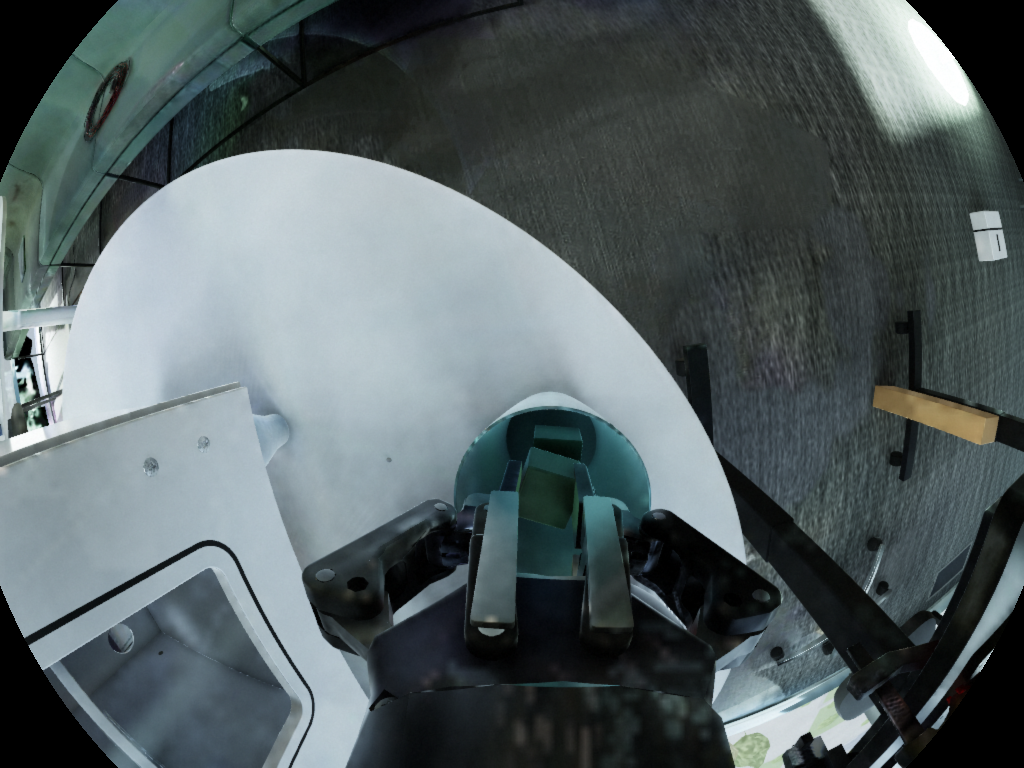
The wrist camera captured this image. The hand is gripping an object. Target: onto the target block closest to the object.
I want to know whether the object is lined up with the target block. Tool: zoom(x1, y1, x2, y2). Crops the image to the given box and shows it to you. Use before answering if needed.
zoom(510, 400, 630, 520)
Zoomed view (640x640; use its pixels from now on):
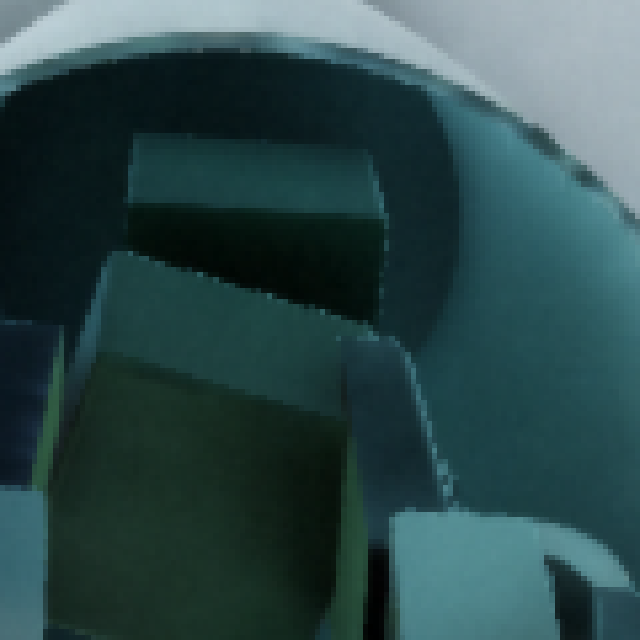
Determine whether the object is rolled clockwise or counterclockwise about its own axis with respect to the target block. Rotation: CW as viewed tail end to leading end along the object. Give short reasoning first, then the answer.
Across its leading end, its midline runs from (69, 365) to (329, 443)
Matched to the target block, that would run from (63, 394) to (336, 414)
So it's rolled about 14° clockwise
=> clockwise
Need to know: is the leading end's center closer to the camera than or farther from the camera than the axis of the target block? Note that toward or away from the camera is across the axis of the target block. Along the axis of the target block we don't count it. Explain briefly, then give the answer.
Leading end at (200, 405), target block at (247, 335)
Gap along the axis ≈ 10.9 mm
Pushed straight on, it lands at (200, 360)
Its miss has a component of 23.6 px farther from the camera
Scale that way ≈ 9.48 px/mm
Offset = 23.6 / 9.48 = 2.5 mm
=> farther
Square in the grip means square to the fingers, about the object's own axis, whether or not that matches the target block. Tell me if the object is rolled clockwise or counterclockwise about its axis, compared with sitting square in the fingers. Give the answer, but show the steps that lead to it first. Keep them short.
Across its leading end, its midline runs from (69, 365) to (329, 443)
Square in the fingers, that would run from (63, 395) to (337, 413)
So it's rolled about 14° clockwise
=> clockwise
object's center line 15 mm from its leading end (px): (199, 477)
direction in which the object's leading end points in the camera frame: [0.09, -0.18, 0.98]
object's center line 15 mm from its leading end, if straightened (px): (199, 475)
